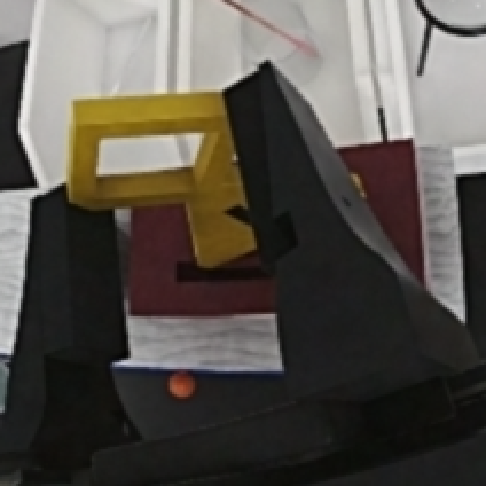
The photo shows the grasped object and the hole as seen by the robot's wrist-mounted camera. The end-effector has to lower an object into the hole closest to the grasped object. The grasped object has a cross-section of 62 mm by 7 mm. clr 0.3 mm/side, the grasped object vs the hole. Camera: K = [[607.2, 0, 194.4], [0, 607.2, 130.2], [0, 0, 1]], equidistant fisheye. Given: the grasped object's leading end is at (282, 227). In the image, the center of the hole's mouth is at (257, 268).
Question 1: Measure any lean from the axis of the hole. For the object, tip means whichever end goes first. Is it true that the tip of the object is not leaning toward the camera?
No

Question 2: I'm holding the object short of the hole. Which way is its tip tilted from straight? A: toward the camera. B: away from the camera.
A

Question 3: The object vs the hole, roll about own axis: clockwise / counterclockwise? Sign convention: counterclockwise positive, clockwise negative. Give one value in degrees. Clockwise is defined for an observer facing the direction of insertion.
+17

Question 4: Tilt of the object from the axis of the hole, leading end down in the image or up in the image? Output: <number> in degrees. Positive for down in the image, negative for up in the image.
+1

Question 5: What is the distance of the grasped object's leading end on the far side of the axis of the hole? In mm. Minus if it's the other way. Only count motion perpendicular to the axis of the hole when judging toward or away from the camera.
-4.3

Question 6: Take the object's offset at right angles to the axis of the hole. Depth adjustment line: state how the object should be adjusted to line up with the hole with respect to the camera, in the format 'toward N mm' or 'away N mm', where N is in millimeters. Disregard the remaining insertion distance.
away 4.3 mm

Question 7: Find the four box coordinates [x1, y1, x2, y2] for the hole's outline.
[175, 250, 348, 282]

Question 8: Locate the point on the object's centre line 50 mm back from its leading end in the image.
(201, 182)

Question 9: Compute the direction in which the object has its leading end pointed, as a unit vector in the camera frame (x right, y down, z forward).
[0.55, 0.36, 0.75]

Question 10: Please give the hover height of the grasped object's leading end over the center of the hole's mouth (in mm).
4.6 mm

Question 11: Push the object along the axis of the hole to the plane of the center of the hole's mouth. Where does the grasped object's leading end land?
(286, 229)

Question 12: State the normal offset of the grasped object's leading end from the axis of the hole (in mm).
16.4 mm
